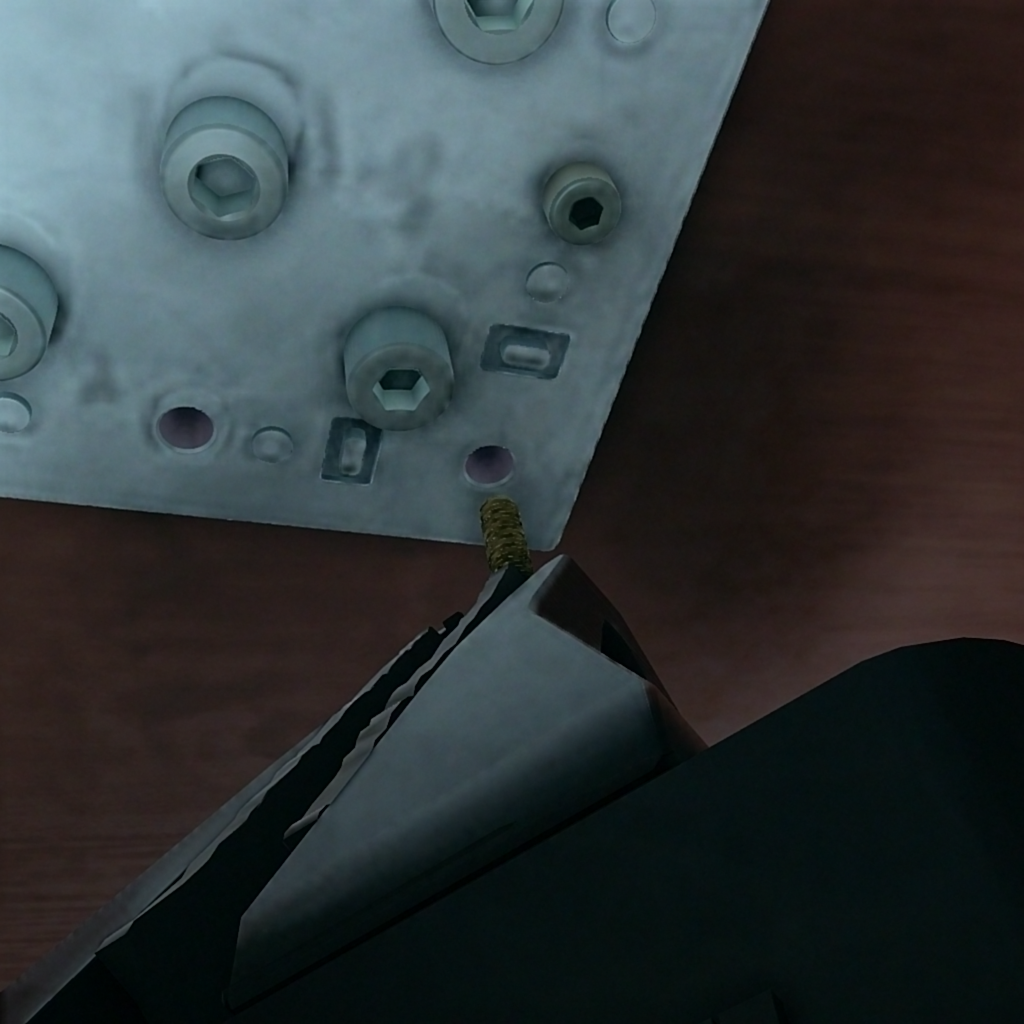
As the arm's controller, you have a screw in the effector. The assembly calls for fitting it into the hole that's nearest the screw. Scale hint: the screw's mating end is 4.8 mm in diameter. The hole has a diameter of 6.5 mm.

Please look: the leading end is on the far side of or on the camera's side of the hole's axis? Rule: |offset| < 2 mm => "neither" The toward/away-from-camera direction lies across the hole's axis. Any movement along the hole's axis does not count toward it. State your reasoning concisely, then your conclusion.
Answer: Leading end at (497, 505), hole at (489, 466)
Gap along the axis ≈ 12.7 mm
Pushed straight in, it lands at (483, 443)
Its miss has a component of 23.5 px towards the camera
Scale that way ≈ 5.92 px/mm
Offset = 23.5 / 5.92 = 4.0 mm
So: Camera's side
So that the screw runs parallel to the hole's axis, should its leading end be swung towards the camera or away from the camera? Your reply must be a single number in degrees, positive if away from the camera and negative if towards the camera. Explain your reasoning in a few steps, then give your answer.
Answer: If it were straight, the screw would be seen about 41° from end-on
It's seen about 40° from end-on
Its rear end leans 41 - 40 = 1° towards the camera, so its leading end points away from the camera
So: -1
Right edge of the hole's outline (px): (513, 460)
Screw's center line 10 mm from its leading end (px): (509, 560)
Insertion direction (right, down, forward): [-0.16, -0.65, 0.75]
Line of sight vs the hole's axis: 39°
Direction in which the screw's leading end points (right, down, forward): [-0.15, -0.63, 0.76]
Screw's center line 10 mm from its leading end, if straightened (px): (510, 561)
